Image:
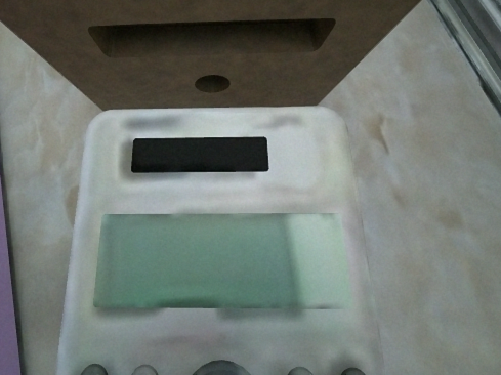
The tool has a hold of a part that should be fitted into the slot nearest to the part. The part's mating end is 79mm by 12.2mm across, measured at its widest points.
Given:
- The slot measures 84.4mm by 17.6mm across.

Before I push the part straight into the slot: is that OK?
No. Tilt the part's back end 5° toward the viewer, pivoting on its leading end. Then slide it straight in.
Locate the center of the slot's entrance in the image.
[211, 39]
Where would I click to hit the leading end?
[215, 111]
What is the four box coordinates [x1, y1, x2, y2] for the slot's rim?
[83, 17, 340, 58]
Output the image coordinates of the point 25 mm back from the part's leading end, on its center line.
[215, 191]
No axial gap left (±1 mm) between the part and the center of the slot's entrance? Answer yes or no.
no
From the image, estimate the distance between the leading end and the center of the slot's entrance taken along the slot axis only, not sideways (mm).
28.3
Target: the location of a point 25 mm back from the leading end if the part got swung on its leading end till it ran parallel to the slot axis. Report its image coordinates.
[217, 190]
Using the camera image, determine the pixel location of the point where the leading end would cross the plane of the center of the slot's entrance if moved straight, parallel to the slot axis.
[212, 40]
